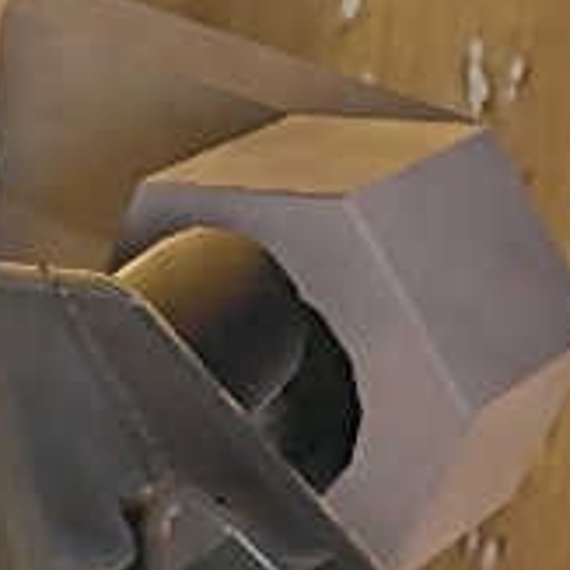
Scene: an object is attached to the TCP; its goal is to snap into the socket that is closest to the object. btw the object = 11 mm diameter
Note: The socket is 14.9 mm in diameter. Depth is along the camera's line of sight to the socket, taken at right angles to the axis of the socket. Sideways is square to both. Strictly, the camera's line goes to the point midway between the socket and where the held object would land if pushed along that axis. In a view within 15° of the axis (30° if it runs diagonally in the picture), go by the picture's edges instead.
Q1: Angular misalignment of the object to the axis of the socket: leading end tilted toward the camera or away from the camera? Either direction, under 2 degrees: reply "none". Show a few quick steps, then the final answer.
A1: If it were straight, the object would be seen about 37° from end-on
It's seen about 31° from end-on
Its tail end leans 37 - 31 = 6° toward the camera, so its leading end points away from the camera
Answer: Away
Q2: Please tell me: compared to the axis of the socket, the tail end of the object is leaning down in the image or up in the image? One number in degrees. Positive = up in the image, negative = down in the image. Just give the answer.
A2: -6
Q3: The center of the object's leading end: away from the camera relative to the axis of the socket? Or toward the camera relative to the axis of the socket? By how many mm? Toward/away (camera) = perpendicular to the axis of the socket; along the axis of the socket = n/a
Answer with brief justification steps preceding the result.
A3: Leading end at (226, 311), socket at (254, 393)
Gap along the axis ≈ 3.3 mm
Pushed straight in, it lands at (256, 296)
Its miss has a component of 48.3 px toward the camera
Scale that way ≈ 13.48 px/mm
Offset = 48.3 / 13.48 = 3.6 mm
Answer: Toward, 3.6 mm
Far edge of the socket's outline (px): (169, 438)
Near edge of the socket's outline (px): (344, 345)
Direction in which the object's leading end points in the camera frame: [0.38, -0.37, 0.85]
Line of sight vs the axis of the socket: 37 degrees
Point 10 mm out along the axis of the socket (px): (161, 446)
